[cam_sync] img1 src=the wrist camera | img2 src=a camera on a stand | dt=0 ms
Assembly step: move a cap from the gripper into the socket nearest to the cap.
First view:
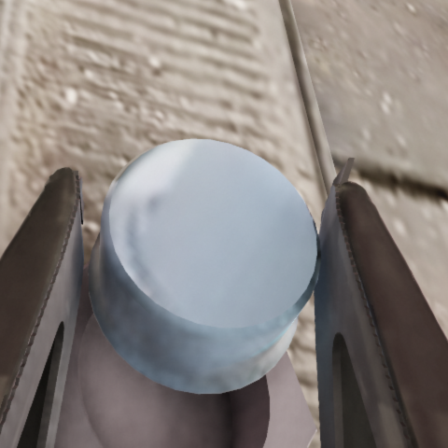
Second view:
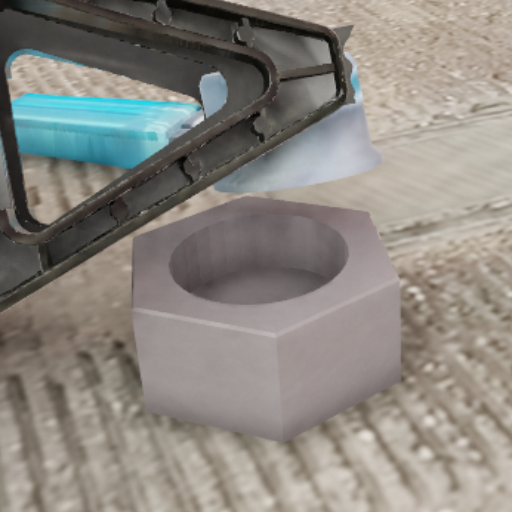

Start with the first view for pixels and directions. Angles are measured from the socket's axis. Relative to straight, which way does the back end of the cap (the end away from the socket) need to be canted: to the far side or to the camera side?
Far side
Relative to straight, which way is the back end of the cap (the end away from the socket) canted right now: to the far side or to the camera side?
Camera side
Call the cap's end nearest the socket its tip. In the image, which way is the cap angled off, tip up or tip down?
Tip down
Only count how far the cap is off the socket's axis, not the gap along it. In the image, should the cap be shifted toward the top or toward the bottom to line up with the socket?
Toward the bottom
